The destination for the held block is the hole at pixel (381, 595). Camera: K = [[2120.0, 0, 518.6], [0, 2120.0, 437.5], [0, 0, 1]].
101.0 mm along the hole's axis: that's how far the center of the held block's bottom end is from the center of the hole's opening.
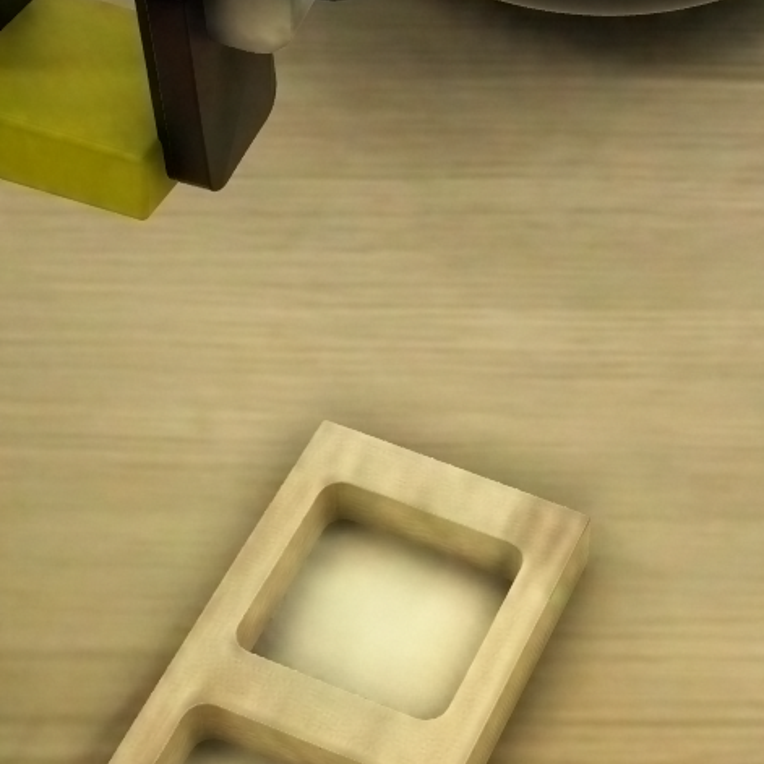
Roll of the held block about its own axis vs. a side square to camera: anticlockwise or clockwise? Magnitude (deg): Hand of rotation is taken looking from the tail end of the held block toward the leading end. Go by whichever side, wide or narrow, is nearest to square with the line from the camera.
clockwise, 30°

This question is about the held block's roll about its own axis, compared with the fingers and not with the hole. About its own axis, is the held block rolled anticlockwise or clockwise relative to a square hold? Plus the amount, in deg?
anticlockwise, 2°

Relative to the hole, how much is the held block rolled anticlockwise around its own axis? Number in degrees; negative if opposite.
+3

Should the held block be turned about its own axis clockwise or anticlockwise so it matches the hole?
clockwise

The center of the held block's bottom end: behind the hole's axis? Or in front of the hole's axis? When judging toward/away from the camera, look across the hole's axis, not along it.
behind

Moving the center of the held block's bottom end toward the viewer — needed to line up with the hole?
yes

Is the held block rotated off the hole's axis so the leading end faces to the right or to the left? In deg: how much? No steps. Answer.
left, 5°

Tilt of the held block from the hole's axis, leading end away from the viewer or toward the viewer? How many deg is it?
toward, 9°

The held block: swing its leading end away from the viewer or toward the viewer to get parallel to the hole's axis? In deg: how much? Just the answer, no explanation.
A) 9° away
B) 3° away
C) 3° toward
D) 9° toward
A

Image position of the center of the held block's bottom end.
(96, 132)

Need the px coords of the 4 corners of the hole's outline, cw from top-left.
(329, 475), (530, 550), (437, 726), (226, 643)

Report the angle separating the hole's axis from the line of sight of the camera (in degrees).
33°

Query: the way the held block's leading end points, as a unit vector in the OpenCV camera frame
[-0.09, 0.73, 0.68]

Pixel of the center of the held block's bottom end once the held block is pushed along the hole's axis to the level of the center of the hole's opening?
(175, 544)

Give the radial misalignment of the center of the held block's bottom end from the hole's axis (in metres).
0.038 m
